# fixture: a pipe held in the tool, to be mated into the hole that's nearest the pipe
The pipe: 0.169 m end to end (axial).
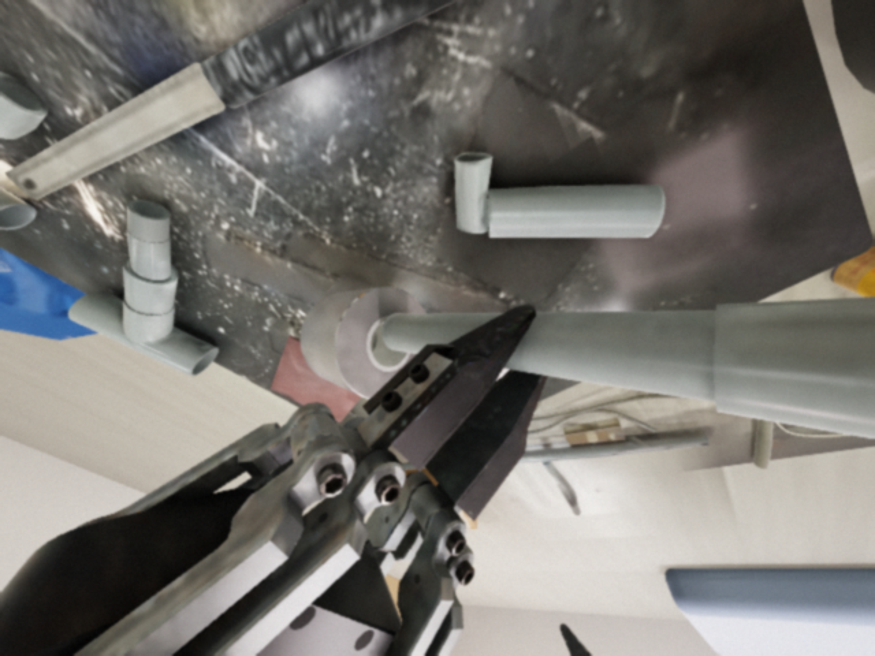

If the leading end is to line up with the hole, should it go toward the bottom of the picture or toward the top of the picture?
down
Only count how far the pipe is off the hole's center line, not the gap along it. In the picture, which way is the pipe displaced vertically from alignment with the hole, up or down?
Up
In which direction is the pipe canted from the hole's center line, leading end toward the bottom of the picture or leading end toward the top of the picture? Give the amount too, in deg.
down, 1°
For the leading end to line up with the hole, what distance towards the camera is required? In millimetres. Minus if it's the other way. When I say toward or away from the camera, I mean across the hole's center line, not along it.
1
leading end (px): (396, 331)
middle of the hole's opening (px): (390, 343)
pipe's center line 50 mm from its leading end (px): (459, 336)
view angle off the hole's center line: 34°
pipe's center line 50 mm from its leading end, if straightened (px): (460, 337)
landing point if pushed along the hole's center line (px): (393, 331)
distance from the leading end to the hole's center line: 7 mm
